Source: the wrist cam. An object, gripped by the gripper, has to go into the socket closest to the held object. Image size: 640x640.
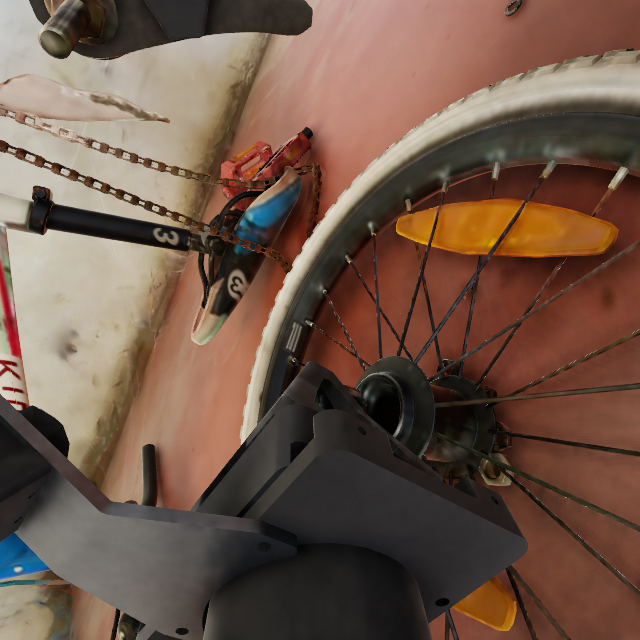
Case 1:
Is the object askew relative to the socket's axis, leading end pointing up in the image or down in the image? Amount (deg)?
0°
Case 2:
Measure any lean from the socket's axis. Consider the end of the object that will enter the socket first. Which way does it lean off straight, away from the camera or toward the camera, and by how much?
Away from the camera, 6°
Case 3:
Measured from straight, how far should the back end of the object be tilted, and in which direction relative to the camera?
6°, away from the camera
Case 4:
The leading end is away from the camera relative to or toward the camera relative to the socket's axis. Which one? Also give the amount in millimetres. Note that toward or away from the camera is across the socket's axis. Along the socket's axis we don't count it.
Away, 13.4 mm
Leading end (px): [351, 410]
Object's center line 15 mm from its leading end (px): [330, 406]
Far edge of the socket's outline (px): [351, 406]
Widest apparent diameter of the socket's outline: 71 px
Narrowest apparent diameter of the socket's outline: 48 px
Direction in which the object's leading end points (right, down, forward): [0.73, 0.27, 0.63]
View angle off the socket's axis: 47°
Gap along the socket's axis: 2.9 mm
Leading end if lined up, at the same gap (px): [369, 409]
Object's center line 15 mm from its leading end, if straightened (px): [328, 405]
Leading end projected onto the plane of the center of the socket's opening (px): [355, 410]
